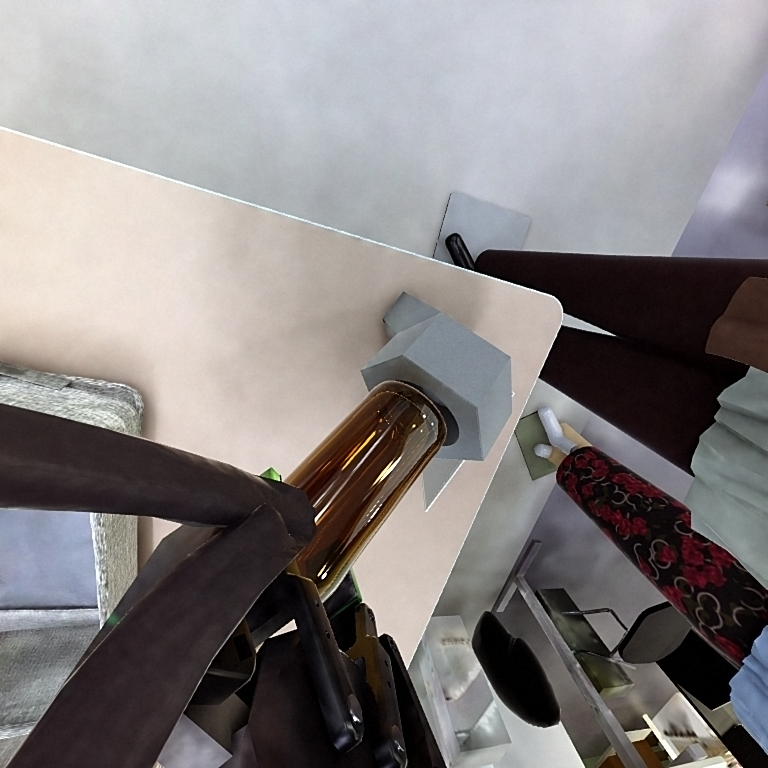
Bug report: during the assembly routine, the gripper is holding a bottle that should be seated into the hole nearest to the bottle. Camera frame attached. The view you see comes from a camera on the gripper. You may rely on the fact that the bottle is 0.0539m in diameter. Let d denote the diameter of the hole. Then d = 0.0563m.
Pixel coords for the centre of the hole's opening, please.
(418, 414)
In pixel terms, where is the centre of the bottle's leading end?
(413, 409)
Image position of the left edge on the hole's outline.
(383, 386)
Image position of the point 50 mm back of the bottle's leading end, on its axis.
(360, 471)
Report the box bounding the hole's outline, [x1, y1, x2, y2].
[382, 380, 459, 446]
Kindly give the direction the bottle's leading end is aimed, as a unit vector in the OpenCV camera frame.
[0.62, -0.64, 0.46]
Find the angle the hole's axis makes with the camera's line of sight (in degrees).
61°
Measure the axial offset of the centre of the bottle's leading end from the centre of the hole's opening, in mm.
2 mm
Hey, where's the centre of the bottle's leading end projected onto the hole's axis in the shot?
(416, 417)
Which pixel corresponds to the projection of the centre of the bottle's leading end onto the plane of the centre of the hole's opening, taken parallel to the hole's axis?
(415, 407)
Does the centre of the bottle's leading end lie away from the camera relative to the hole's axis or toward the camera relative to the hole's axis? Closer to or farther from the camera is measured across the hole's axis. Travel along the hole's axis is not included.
Toward
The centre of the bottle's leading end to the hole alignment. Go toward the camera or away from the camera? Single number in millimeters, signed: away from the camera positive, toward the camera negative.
4
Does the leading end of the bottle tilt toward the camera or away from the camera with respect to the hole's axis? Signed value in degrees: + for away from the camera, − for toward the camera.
-2
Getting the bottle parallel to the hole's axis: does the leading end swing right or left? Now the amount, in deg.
Left, 2°
